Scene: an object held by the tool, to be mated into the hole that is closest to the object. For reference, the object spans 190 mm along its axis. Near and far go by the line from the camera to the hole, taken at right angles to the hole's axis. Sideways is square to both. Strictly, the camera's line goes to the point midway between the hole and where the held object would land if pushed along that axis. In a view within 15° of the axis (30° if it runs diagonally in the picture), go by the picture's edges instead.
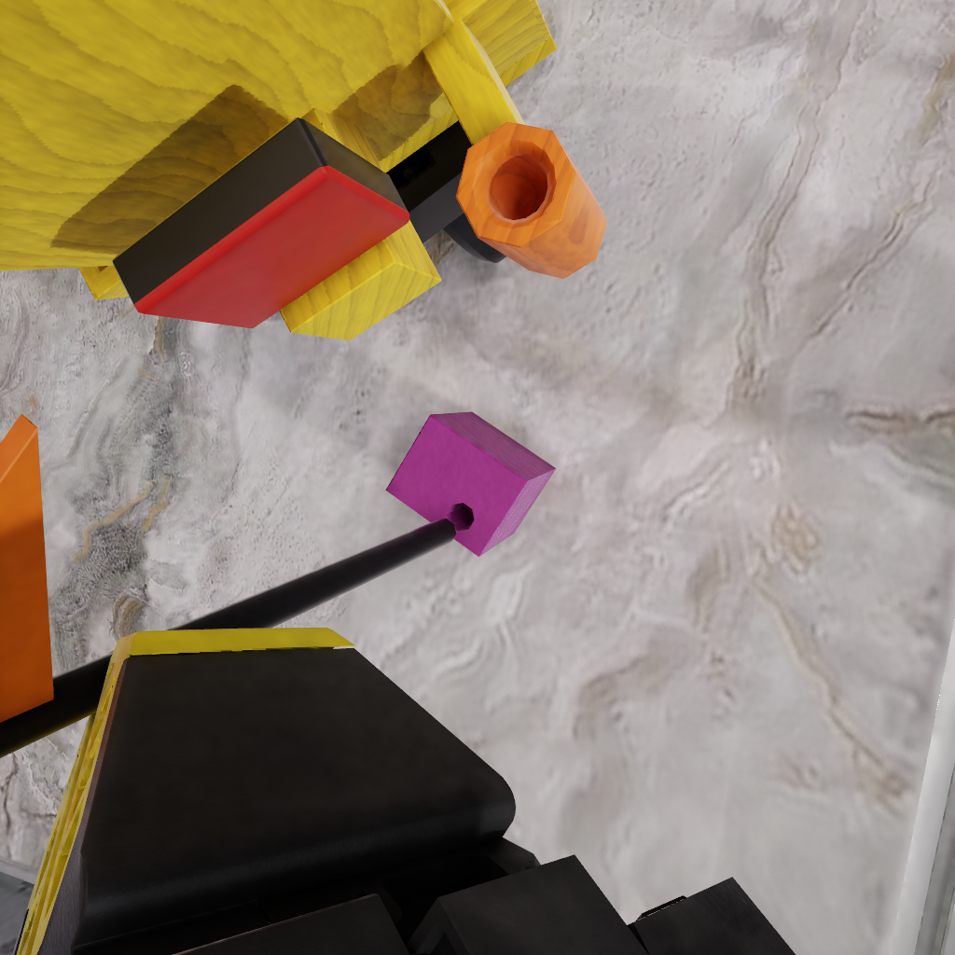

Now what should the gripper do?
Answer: Swing the object's tail end 8 deg closer to the camera, pivoting on its leading end. Move the object 2 mm up in the image and 2 mm closer to the camera. Then push it straight in.
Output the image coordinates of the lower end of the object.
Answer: (447, 529)
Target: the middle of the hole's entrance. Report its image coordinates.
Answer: (460, 516)
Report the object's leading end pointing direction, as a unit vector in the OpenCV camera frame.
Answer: [0.41, -0.14, 0.90]
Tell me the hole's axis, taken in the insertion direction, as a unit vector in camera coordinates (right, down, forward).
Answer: [0.30, -0.10, 0.95]
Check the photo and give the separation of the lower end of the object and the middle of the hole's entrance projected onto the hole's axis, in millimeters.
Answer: 11 mm
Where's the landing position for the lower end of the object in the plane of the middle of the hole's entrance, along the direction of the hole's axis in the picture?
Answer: (457, 524)
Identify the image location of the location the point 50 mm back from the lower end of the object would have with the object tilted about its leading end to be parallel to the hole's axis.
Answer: (385, 559)
